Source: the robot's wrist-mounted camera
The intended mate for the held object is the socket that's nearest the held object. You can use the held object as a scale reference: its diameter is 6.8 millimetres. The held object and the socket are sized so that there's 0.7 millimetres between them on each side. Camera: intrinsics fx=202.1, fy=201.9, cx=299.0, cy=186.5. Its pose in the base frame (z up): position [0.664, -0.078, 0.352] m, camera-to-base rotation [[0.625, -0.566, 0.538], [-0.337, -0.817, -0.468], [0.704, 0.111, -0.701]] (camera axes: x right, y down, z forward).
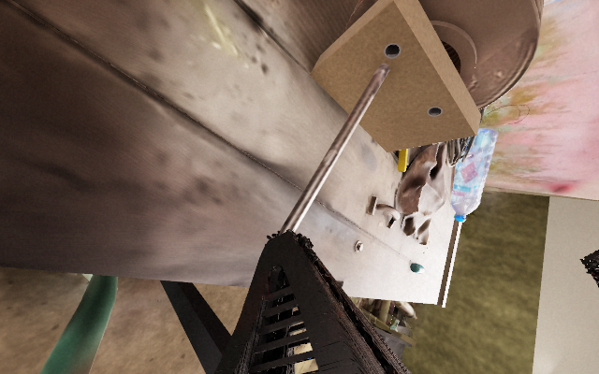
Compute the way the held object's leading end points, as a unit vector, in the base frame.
[0.90, 0.42, 0.13]
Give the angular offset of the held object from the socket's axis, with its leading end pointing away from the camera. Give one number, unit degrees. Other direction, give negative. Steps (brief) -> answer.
If it were straight, the held object would be seen about 39° from end-on
It's seen about 43° from end-on
Its rear end leans 43 - 39 = 4° away from the camera, so its leading end points towards the camera
=> -4
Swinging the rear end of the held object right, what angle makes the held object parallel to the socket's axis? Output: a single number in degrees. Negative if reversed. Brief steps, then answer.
Leading end at (383, 68)
50 mm back along its center line: (344, 135)
If it were straight, that would be at (355, 137)
The difference has a component of 11.5 px left
At about 1.92 px/mm, that's 11.5 / 1.92 = 6.0 mm
Its rear end leans asin(6.0 / 50) = 7° that way, so its leading end points right
=> 7
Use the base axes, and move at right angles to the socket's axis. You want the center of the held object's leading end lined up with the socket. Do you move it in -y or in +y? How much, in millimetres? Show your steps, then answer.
Move right ≈ 0.7 mm, along [0.27, -0.54, 0.80]
Move away from the camera ≈ 3.6 mm, along [0.36, -0.71, -0.60]
y: 0.7 × -0.54 + 3.6 × -0.71 = -2.9 mm
=> 2.9 mm -y
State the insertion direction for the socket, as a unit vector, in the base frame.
[0.89, 0.45, 0.00]
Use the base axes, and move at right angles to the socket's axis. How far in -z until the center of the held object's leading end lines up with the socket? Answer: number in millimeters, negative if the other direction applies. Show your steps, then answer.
Move right ≈ 0.7 mm, along [0.27, -0.54, 0.80]
Move away from the camera ≈ 3.6 mm, along [0.36, -0.71, -0.60]
z: 0.7 × 0.8 + 3.6 × -0.6 = -1.6 mm
=> 1.6
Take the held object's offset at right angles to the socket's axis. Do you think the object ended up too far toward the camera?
Yes
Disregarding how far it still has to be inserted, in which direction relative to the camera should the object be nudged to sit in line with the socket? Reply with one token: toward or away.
away
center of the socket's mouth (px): (392, 51)
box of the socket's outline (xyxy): [385, 44, 399, 57]
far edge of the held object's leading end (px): (382, 73)
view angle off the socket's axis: 36 degrees
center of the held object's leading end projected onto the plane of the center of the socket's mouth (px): (393, 45)
